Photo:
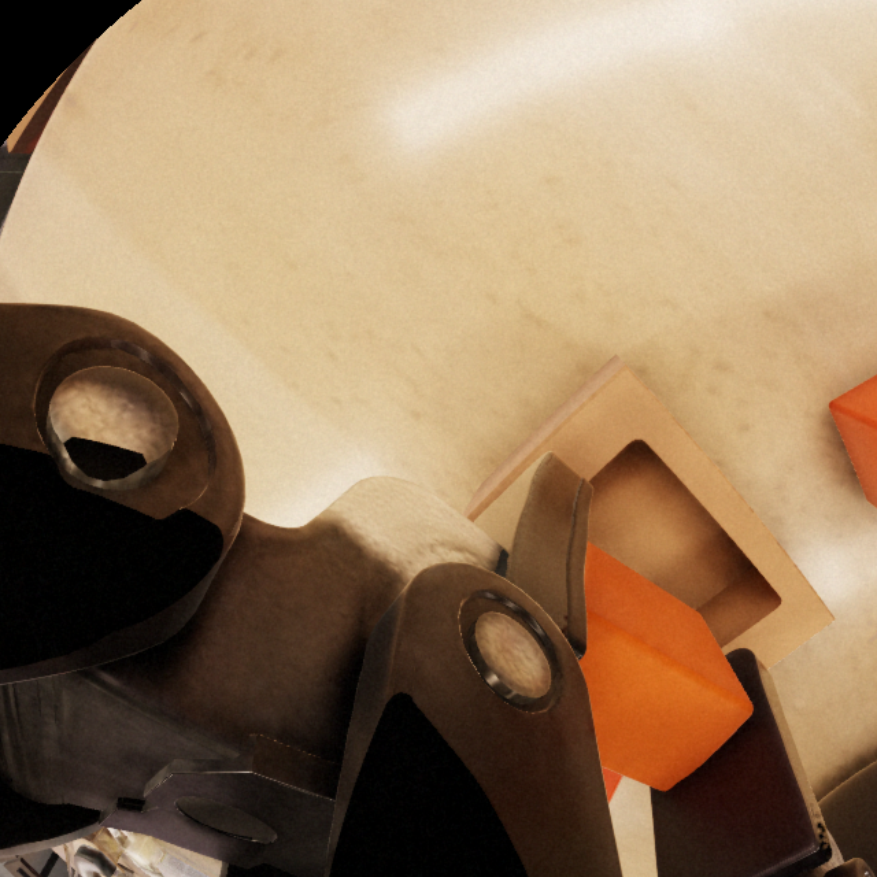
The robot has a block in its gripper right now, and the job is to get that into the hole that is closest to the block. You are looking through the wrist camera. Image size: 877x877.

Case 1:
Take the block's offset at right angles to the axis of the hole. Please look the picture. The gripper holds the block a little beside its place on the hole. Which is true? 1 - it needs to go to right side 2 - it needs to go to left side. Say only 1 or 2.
1
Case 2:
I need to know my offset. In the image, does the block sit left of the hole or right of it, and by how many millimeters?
Left of it, 15 mm
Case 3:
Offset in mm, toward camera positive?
-2 mm
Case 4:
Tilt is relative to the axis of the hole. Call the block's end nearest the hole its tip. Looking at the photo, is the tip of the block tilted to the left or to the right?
To the left.
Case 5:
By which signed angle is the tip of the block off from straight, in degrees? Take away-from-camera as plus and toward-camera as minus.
+4.8°
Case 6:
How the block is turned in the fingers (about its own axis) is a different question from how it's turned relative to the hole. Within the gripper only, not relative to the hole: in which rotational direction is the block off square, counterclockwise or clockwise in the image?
Counterclockwise
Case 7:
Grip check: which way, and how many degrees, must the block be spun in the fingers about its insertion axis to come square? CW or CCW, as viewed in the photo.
CW 10.9°
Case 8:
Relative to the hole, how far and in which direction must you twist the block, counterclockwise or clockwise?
Twist it 10.5° clockwise.
